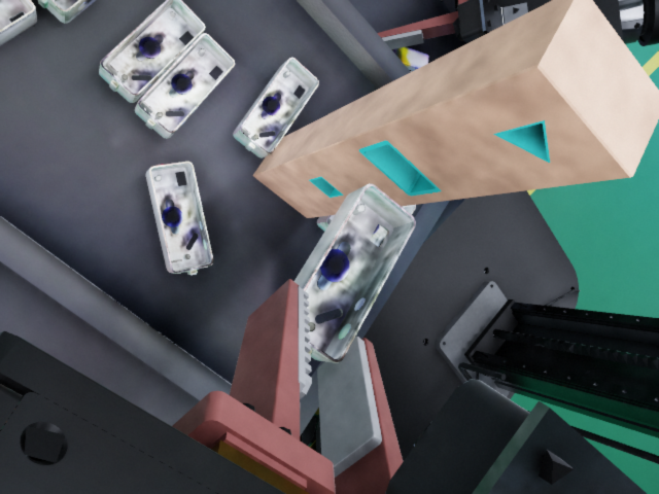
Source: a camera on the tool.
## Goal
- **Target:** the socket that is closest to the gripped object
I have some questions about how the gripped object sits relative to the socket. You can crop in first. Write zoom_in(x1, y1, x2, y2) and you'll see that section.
zoom_in(230, 60, 540, 370)
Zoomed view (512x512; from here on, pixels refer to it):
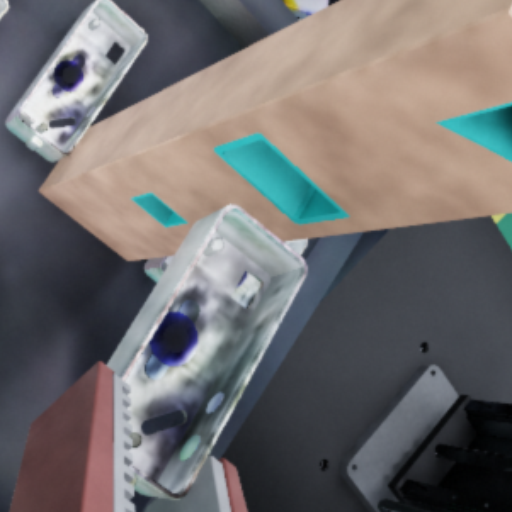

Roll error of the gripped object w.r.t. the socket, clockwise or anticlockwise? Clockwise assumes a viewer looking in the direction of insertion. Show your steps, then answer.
Across its leading end, its midline runs from (221, 207) to (291, 263)
Matched to the socket, that would run from (224, 205) to (288, 264)
So it's rolled about 7° anticlockwise
So: Anticlockwise

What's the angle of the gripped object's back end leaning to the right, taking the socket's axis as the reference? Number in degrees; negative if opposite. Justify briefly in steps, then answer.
Leading end at (257, 235)
50 mm back along its center line: (138, 438)
If it were straight, that would be at (135, 440)
The difference has a component of 2.1 px to the right
At about 5.18 px/mm, that's 2.1 / 5.18 = 0.4 mm
Its back end leans asin(0.4 / 50) = 0° that way
So: 0

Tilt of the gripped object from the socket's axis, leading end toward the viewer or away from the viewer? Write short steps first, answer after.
If it were straight, the gripped object would be seen about 68° from end-on
It's seen about 63° from end-on
Its back end leans 68 - 63 = 5° toward the viewer, so its leading end points away from the viewer
So: Away

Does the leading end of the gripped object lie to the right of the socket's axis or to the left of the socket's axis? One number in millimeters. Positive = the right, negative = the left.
1.8

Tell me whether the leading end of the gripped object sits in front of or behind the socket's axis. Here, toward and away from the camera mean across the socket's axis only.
In front

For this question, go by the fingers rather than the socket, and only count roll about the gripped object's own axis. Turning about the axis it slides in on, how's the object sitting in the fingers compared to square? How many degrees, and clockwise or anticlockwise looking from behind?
7 degrees anticlockwise

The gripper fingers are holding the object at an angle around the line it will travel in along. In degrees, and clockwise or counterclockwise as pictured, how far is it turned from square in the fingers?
7 degrees, counterclockwise

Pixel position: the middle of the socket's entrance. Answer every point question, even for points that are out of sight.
(279, 182)

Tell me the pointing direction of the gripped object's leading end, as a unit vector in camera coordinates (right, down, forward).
[0.49, -0.80, 0.34]

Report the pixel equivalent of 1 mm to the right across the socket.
4.3

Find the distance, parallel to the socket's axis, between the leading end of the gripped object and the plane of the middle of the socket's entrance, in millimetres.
20.2 mm

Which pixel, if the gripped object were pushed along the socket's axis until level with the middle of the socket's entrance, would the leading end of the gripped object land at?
(301, 161)
